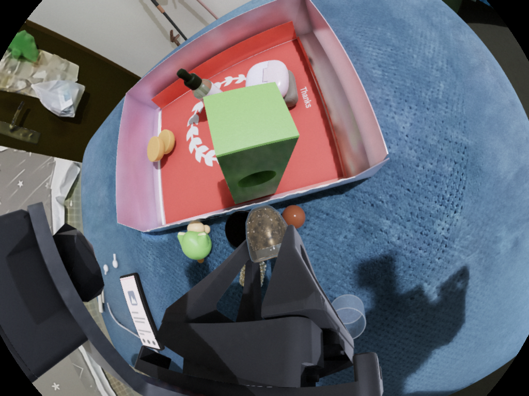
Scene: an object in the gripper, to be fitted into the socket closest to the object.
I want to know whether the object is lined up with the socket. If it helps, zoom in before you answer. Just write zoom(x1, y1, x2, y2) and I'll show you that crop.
zoom(150, 160, 300, 310)
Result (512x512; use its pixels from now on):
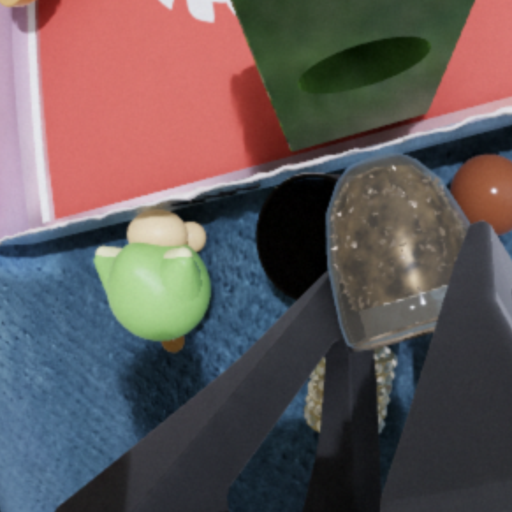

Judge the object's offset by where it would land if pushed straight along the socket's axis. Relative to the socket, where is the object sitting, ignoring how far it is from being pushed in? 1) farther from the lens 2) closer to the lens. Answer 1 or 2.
2

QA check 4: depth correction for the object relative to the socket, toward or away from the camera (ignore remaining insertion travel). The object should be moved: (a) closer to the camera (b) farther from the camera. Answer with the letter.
b

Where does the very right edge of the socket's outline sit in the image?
[431, 46]

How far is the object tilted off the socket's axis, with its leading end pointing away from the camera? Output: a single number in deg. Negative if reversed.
1

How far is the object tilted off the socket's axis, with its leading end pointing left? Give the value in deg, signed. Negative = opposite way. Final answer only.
0

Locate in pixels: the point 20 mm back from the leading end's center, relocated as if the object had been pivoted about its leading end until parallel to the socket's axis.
[402, 258]

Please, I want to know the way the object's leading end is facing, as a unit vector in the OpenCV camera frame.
[-0.29, -0.93, 0.22]

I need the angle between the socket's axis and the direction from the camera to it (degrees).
73

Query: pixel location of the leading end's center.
[373, 162]

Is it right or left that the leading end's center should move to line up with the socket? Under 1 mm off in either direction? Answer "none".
right

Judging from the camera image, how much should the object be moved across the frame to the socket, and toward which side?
4.2 mm toward the right

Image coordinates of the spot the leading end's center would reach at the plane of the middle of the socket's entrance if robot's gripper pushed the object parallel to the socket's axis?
[342, 58]

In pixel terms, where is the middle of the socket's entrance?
[364, 66]

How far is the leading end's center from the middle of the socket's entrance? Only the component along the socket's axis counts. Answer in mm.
22.7 mm

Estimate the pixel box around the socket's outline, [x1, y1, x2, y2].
[298, 36, 431, 93]
